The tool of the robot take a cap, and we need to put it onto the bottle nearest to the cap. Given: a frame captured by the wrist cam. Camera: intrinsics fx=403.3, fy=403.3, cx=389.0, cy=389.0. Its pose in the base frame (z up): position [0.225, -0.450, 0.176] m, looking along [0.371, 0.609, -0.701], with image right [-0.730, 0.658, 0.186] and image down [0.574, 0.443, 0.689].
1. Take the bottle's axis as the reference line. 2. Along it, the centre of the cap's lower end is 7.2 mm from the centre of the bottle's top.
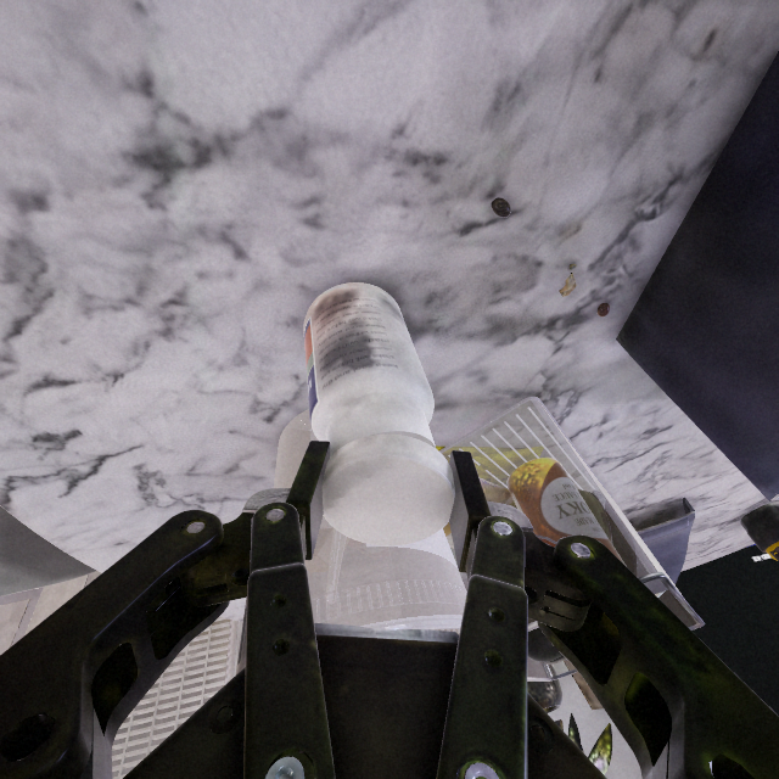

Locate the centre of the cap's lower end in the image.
[388, 482]

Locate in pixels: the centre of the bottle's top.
[384, 466]

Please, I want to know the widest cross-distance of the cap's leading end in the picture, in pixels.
130 px

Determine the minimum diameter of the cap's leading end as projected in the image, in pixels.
90 px

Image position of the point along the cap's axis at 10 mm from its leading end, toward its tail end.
[387, 504]

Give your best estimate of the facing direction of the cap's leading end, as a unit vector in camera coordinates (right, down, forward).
[0.02, -0.57, 0.82]

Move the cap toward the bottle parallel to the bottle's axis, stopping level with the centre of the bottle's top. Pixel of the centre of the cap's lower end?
[384, 466]

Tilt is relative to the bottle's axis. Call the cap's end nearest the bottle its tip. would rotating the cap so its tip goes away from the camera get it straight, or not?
no

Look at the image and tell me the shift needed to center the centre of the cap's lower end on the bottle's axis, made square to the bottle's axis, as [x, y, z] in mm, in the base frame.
[0.3, 0.5, 0.0]

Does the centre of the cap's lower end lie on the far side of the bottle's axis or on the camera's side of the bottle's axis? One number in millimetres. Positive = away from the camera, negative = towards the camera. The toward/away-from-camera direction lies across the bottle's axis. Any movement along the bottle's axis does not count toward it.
-0.6

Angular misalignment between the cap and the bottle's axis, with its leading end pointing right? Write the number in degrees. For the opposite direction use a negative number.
10

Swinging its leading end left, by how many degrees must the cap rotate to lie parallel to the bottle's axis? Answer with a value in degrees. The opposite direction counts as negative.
10

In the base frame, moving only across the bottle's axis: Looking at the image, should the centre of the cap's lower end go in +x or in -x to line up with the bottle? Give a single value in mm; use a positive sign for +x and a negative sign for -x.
0.3

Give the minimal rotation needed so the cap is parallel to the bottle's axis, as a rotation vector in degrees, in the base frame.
[-15, -2, 0]
